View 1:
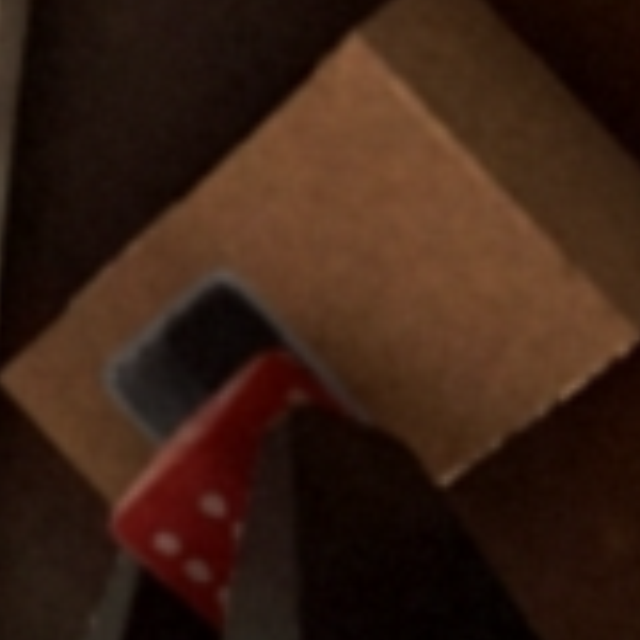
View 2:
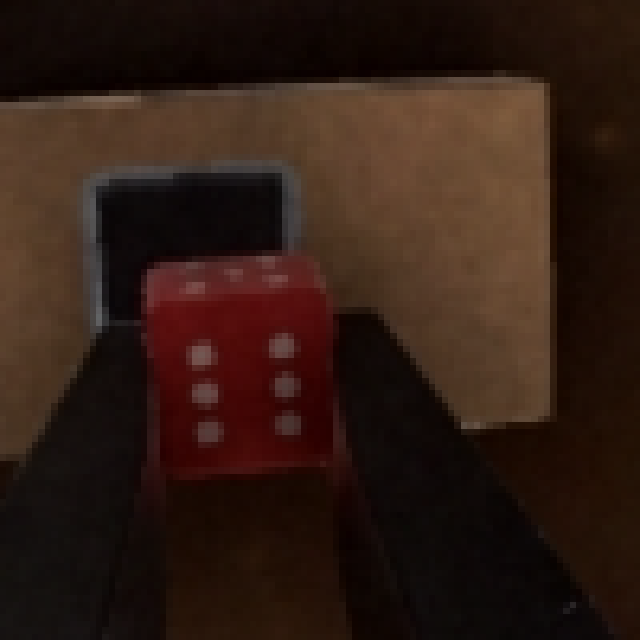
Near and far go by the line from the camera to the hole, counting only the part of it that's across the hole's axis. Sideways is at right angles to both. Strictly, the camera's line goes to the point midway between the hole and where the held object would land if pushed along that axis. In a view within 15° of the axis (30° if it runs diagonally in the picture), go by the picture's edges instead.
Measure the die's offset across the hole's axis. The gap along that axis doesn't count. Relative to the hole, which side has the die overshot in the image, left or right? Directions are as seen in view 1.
Right
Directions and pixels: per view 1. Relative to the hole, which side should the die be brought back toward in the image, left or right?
Left
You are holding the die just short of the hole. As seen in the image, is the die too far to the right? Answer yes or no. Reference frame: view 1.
Yes
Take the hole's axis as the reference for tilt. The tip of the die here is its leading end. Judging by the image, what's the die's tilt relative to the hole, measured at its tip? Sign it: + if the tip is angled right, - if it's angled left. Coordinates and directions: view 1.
-5°
